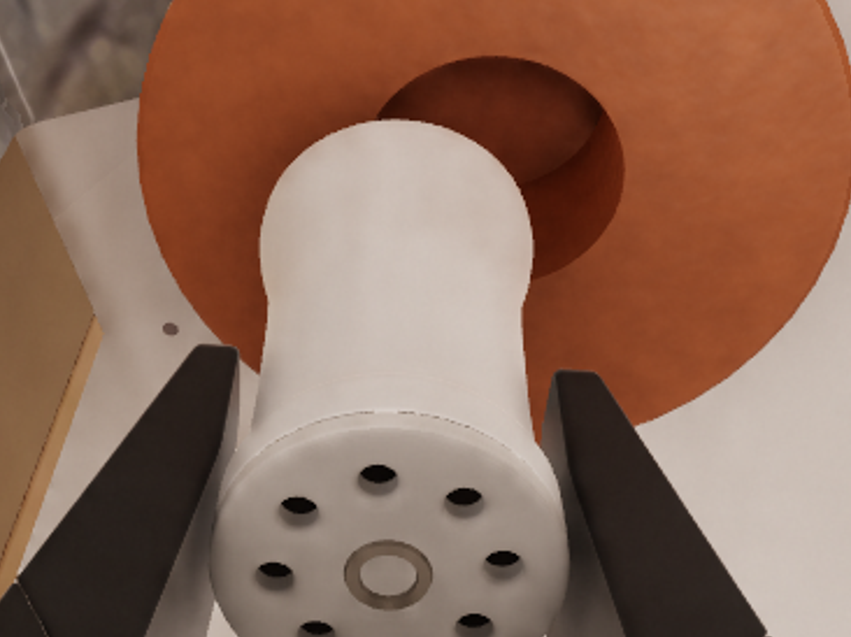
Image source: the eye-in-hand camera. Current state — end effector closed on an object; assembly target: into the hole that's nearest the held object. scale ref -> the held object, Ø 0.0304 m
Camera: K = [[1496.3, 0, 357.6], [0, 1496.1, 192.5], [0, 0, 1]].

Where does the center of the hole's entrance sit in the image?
(491, 176)

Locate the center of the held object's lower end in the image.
(396, 234)

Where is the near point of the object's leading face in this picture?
(397, 114)

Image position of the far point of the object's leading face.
(395, 345)

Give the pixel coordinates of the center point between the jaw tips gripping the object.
(379, 393)

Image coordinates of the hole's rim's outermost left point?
(359, 172)

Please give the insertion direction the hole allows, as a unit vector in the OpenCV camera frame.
[0.06, -0.50, 0.86]

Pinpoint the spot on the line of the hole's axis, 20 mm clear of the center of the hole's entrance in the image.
(493, 265)

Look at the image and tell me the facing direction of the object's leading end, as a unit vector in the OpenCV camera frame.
[0.03, -0.47, 0.88]

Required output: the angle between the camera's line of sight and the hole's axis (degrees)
29

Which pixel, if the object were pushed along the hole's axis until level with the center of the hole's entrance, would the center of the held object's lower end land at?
(400, 176)

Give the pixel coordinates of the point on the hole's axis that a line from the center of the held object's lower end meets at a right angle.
(492, 234)

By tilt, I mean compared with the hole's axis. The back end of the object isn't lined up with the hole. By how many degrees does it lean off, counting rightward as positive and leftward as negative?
+2°

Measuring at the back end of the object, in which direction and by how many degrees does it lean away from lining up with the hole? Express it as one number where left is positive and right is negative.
-2°

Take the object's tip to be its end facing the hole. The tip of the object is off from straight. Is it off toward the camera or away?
away

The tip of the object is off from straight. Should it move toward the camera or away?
toward

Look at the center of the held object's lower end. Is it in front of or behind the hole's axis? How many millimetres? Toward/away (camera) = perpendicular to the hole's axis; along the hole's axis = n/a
0 mm

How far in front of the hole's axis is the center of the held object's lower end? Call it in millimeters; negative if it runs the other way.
0

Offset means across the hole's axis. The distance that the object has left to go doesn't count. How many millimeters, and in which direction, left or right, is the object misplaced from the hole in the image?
11 mm, left

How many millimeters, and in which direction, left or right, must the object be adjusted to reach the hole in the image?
11 mm, right

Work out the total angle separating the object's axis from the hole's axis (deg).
3
